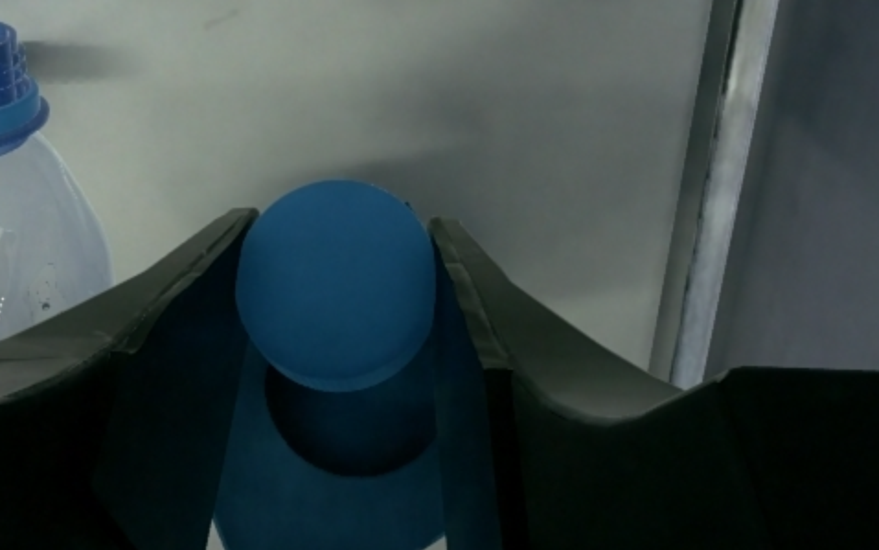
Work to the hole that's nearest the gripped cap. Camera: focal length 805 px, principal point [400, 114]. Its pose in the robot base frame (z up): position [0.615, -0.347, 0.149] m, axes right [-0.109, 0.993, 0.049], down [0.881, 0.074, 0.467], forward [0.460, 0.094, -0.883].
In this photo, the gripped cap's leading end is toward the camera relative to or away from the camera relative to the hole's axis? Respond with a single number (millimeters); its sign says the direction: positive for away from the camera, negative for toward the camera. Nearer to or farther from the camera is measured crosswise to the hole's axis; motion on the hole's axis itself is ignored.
5
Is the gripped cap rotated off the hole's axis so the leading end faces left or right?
right
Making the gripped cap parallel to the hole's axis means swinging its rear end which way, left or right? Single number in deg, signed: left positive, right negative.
-7
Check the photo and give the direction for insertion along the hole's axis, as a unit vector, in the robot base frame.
[0.88, 0.00, -0.48]
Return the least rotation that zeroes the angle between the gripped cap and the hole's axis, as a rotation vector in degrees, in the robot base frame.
[-4, -8, -7]
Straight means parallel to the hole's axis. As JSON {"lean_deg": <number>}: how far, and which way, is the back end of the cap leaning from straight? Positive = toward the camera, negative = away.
{"lean_deg": 9}
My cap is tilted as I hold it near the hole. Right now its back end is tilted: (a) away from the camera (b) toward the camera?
b
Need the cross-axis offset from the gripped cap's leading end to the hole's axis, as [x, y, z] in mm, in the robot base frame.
[3.1, 5.4, 5.6]
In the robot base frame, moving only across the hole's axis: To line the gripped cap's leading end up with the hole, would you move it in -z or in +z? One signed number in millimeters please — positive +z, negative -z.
6
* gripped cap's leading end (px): [341, 291]
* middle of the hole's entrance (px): [360, 374]
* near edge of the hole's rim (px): [339, 475]
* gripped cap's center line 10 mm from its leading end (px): [336, 276]
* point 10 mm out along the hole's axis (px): [364, 359]
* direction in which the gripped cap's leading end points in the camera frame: [0.02, 0.44, 0.90]
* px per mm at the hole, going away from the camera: 5.3
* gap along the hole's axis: 27 mm
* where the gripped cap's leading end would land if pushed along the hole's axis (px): [333, 340]
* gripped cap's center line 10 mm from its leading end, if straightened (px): [345, 268]
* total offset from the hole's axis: 8 mm
